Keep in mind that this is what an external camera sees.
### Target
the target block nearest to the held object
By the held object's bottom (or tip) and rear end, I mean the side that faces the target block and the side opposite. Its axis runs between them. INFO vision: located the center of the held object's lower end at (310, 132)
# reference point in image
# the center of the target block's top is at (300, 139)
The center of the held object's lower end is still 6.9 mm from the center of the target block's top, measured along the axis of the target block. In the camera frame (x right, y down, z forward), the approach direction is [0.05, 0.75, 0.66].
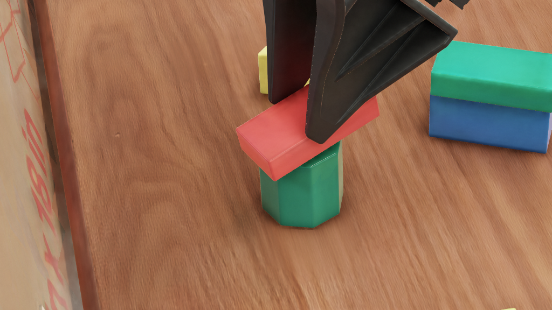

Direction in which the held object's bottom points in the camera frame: [0.17, 0.67, 0.72]
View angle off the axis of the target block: 49 deg
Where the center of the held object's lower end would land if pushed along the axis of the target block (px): (311, 143)

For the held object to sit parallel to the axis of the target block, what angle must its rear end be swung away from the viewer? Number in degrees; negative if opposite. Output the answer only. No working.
+5

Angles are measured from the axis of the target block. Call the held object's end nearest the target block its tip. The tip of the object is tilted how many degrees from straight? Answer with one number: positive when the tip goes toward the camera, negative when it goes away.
-5°

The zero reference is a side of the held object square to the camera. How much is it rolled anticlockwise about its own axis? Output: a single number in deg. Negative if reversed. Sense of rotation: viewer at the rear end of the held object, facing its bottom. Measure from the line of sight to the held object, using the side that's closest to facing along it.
+26

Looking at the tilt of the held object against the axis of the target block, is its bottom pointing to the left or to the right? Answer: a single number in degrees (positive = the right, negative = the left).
+7

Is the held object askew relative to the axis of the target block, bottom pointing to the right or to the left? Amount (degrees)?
7 deg right

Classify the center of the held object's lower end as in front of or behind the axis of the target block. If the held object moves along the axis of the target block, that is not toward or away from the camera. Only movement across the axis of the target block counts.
In front

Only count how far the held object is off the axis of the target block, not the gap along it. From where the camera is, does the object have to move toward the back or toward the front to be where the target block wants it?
back
